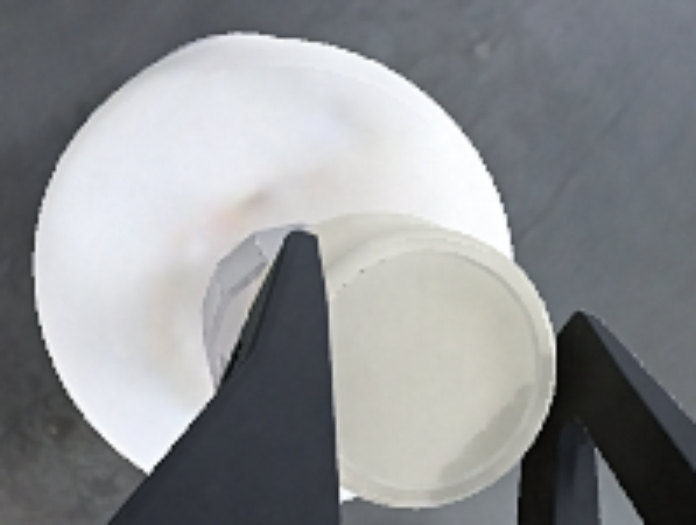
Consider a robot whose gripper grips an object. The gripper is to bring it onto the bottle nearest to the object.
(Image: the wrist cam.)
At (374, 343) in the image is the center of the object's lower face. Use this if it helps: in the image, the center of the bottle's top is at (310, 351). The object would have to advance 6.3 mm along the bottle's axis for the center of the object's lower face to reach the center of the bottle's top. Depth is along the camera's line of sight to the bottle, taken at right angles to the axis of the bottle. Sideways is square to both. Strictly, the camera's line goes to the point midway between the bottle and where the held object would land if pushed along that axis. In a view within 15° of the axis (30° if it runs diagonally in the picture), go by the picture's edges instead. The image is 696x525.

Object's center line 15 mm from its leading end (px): (402, 360)
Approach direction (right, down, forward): [-0.20, 0.00, 0.98]
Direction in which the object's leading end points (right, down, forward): [-0.26, 0.16, 0.95]
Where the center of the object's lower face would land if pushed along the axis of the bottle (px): (366, 331)
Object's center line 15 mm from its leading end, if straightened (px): (396, 378)
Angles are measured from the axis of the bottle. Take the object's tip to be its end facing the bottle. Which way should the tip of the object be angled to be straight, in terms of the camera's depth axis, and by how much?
Toward the camera, 7°
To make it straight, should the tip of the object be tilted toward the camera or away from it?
The tip should be tilted 7° toward the camera.
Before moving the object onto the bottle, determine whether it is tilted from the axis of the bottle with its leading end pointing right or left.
Left
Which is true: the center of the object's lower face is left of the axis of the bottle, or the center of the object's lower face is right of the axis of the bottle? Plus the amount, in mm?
9 mm right
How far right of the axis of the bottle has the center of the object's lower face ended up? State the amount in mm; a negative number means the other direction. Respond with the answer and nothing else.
9
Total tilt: 10°
